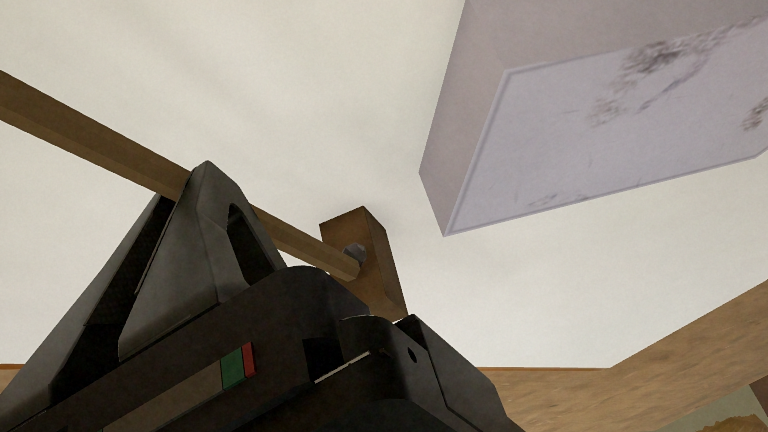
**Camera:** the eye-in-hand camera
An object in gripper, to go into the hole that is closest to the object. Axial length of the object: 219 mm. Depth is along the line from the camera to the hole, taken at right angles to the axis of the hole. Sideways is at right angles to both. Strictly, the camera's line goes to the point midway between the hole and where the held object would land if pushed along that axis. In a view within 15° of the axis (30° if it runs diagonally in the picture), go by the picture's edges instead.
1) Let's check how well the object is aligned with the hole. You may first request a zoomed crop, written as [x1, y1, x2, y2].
[300, 200, 420, 320]
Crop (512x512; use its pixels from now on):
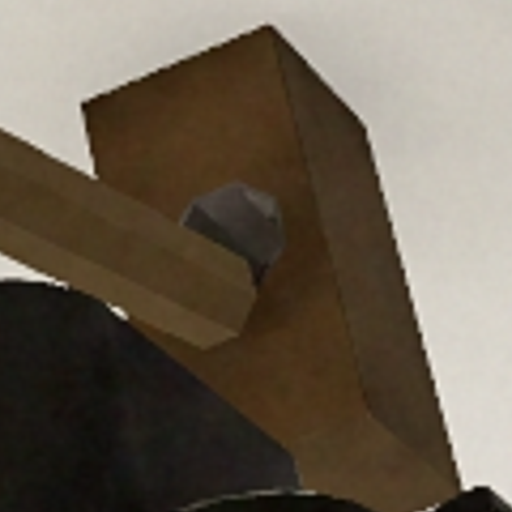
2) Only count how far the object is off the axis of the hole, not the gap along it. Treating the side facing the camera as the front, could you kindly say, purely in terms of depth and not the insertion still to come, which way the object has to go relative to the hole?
Toward the back
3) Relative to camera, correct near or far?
Far
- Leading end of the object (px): (209, 297)
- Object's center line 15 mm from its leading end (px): (125, 255)
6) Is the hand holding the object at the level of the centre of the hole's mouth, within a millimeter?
No
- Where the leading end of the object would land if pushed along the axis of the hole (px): (238, 321)
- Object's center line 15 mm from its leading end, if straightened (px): (135, 234)
